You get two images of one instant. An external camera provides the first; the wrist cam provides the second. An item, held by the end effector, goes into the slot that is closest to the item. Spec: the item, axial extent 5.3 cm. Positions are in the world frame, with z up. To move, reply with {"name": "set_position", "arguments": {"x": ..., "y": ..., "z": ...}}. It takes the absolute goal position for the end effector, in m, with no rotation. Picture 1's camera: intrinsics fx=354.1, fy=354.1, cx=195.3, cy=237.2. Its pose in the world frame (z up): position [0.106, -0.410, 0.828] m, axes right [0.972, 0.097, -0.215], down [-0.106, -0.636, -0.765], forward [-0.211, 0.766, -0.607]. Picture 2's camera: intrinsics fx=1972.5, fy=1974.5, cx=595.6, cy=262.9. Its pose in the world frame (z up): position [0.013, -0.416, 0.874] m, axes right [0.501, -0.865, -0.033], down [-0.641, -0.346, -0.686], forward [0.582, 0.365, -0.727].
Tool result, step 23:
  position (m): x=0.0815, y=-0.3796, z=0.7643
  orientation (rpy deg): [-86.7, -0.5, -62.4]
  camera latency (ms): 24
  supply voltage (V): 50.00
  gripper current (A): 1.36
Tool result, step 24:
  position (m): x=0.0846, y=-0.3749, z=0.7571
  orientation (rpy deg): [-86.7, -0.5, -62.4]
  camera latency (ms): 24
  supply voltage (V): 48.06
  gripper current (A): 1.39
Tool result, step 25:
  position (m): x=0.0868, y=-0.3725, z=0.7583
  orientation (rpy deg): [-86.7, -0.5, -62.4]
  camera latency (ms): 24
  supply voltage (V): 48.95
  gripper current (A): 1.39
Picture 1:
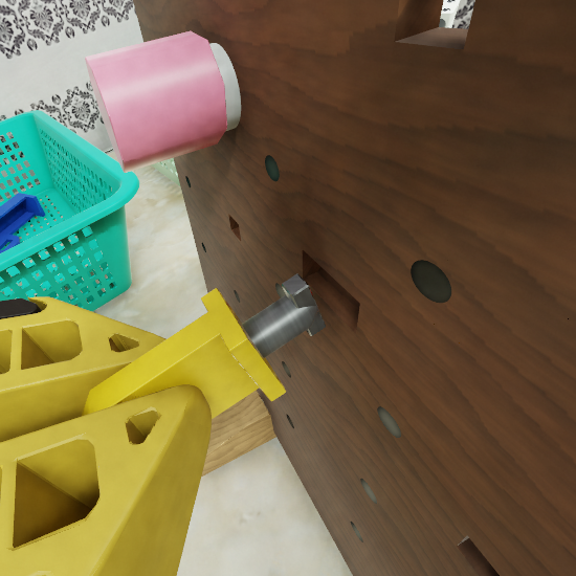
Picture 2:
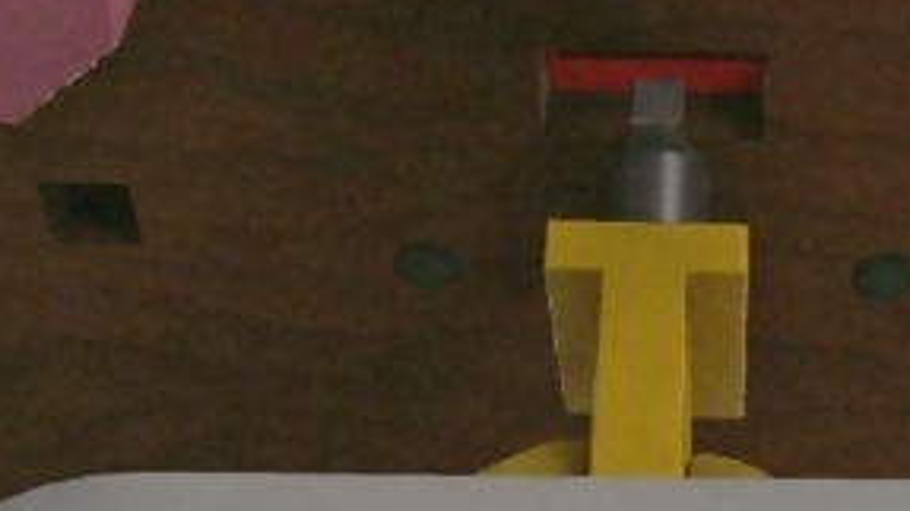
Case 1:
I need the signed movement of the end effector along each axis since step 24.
x=0.0022, y=0.0024, z=0.0012
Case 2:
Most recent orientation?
[-86.7, -0.5, -62.4]
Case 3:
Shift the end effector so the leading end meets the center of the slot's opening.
{"name": "set_position", "arguments": {"x": 0.0903, "y": -0.3699, "z": 0.7586}}
